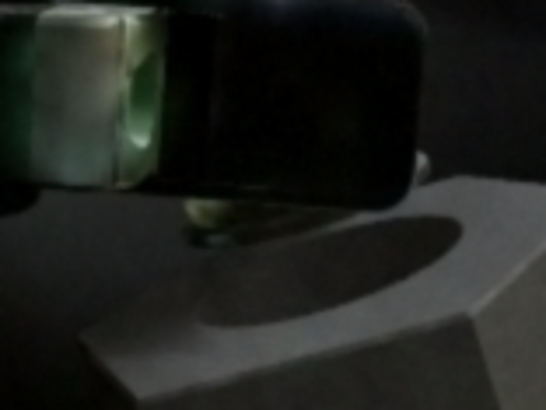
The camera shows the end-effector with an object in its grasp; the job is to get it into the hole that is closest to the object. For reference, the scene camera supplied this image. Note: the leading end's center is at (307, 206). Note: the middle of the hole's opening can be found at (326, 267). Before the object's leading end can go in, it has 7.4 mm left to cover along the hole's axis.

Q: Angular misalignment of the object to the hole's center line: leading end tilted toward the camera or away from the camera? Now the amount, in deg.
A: 0°
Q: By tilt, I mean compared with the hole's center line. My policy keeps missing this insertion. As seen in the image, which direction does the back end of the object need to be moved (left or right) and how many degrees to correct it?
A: Left, 2 degrees
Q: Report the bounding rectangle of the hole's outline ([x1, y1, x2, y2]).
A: [193, 215, 463, 327]
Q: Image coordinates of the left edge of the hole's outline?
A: (192, 311)
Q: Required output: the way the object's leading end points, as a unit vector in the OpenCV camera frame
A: [0.23, 0.95, 0.20]
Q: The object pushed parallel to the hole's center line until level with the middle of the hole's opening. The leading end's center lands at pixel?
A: (325, 261)
